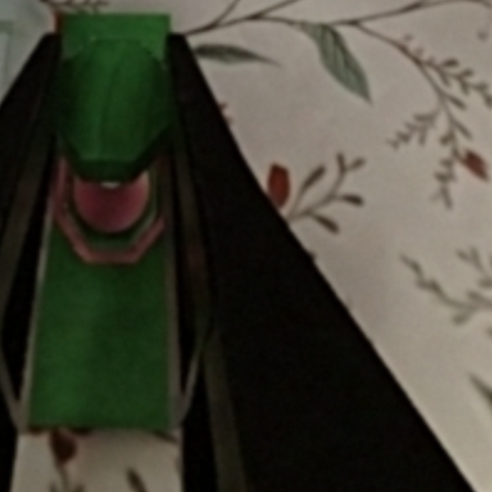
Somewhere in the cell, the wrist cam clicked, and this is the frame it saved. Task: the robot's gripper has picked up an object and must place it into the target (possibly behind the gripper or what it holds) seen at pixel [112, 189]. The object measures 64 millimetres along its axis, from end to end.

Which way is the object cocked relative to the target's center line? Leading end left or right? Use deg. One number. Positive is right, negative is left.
-4

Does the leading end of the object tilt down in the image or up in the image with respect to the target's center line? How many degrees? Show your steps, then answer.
Leading end at [111, 201]
50 mm back along its center line: [111, 124]
If it were straight, that would be at [89, 236]
The difference has a component of 110.4 px up in the image
At about 6.35 px/mm, that's 110.4 / 6.35 = 17.4 mm
Its tail end leans asin(17.4 / 50) = 20° that way, so its leading end points down in the image
Answer: 20° down

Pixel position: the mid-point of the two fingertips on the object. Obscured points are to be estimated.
[113, 59]

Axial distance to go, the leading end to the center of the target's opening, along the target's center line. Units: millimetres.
Can't tell exactly from nearly end-on: about 2 to 20 mm. A side view would settle it.
